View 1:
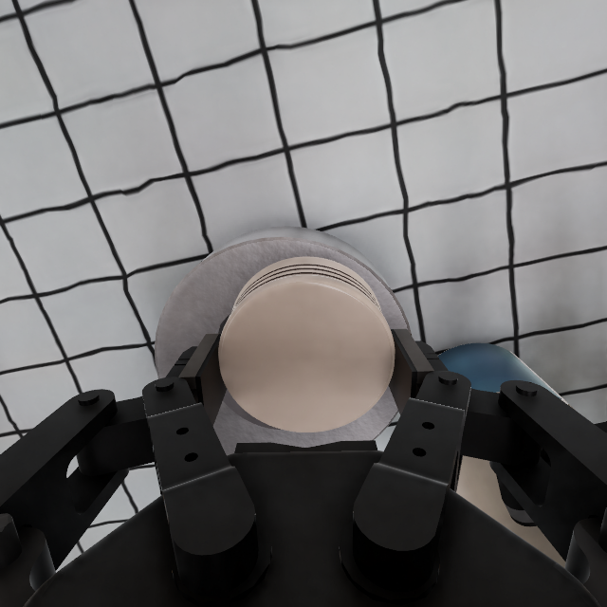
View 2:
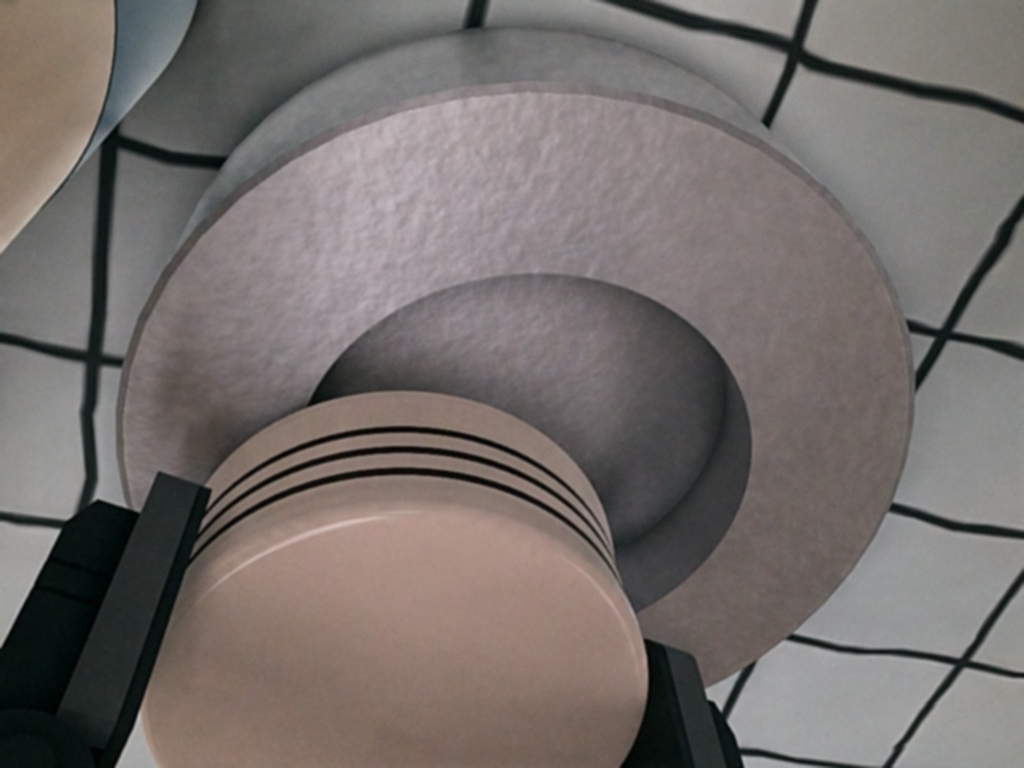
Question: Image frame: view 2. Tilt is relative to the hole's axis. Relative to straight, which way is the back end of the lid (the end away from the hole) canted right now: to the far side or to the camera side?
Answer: Camera side
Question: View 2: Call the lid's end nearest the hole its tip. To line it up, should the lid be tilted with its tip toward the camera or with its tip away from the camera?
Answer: Tilt it 4° with its tip toward the camera.
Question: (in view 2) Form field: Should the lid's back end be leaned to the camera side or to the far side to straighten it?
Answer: The back end should be leaned 4° to the far side.
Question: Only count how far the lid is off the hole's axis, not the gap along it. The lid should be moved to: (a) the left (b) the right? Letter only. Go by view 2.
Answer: b
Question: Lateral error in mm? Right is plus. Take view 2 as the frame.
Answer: -19.0 mm
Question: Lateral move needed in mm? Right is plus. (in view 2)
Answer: 19.0 mm
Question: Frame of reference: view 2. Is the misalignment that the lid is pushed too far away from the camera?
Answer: Yes
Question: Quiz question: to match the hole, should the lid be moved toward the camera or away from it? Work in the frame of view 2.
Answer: Toward it
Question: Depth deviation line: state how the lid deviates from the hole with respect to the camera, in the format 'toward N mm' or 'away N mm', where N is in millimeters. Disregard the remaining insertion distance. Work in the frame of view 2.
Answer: away 12.5 mm
